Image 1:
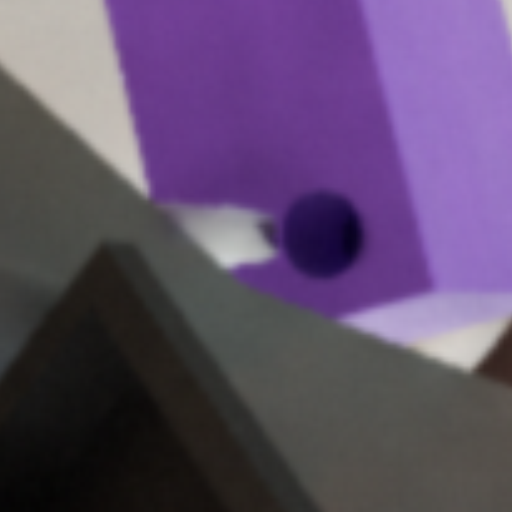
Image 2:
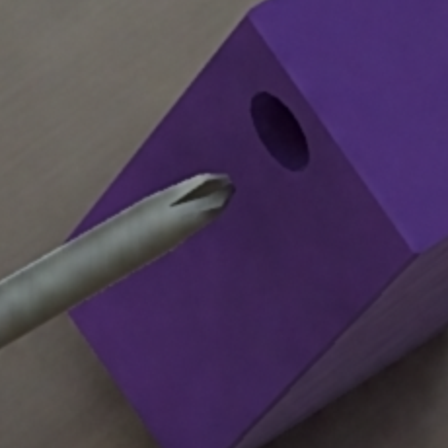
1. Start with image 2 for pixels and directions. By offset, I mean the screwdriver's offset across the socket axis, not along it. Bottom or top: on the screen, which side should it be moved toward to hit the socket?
top
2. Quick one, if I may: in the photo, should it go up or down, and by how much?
Up, 1.6 mm
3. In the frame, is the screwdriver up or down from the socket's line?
It's down from the line in the frame.
